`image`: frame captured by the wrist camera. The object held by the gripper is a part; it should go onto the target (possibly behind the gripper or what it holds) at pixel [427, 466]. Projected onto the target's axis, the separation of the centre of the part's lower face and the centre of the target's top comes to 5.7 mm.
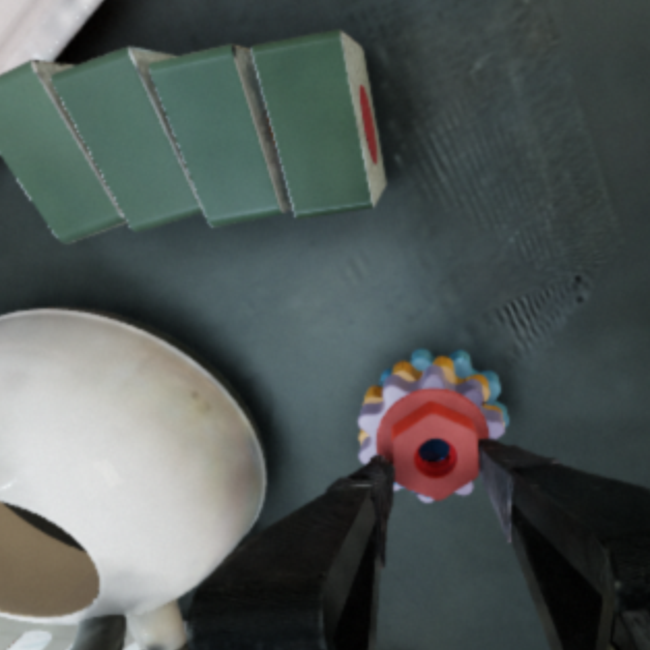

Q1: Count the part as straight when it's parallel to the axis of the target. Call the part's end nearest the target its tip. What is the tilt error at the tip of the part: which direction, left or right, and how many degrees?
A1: Left, 5°
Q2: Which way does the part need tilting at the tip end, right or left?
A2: Right
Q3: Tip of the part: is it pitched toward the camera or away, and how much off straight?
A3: Away, 11°
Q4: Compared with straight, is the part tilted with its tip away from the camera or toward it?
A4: It's tilted with its tip away from the camera.
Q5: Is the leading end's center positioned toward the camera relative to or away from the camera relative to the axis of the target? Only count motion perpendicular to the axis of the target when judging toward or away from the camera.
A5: Toward
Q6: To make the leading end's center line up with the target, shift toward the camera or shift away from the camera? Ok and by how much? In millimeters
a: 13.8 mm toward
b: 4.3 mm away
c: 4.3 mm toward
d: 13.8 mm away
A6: d
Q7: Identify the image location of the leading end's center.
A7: (432, 441)
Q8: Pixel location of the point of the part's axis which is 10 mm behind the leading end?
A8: (435, 454)
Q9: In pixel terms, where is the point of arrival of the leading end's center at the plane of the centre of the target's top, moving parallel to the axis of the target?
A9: (433, 431)
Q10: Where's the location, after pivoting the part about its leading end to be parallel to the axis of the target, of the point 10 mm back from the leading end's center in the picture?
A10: (432, 460)
